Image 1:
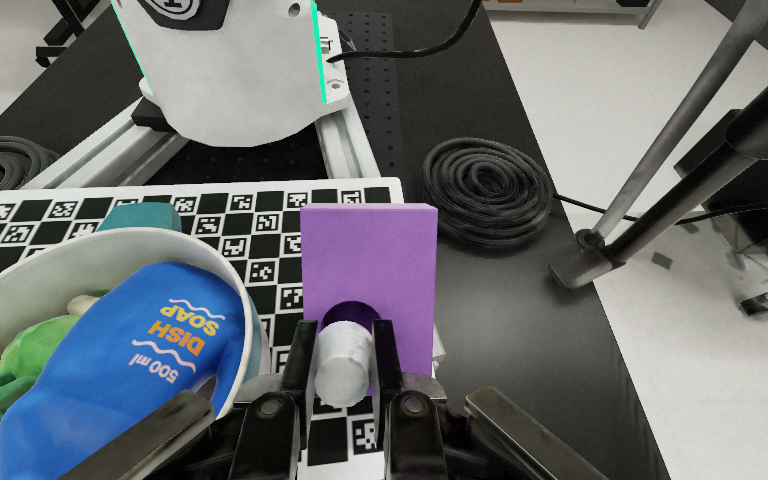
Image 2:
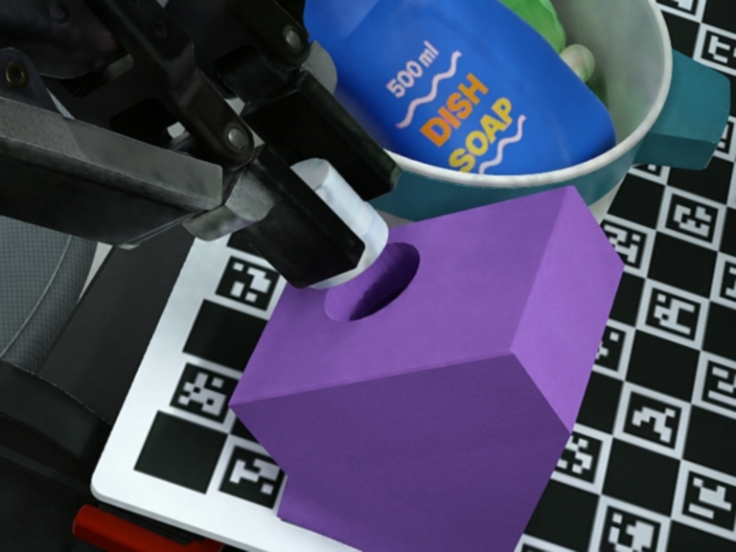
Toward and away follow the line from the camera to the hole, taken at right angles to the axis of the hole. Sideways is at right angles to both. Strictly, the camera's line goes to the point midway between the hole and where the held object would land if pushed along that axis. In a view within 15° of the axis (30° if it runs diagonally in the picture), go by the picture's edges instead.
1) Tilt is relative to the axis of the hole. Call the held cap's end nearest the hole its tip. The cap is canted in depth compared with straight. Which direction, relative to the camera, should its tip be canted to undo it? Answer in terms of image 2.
Toward the camera

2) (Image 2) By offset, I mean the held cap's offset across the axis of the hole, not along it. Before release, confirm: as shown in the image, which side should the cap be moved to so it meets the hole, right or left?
Right

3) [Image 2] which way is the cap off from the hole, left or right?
left

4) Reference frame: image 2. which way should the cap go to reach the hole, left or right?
right

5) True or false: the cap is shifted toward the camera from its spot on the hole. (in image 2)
False

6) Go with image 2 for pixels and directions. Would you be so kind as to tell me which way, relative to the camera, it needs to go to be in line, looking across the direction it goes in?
Toward the camera

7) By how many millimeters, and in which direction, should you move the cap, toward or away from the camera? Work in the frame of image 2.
5 mm toward the camera
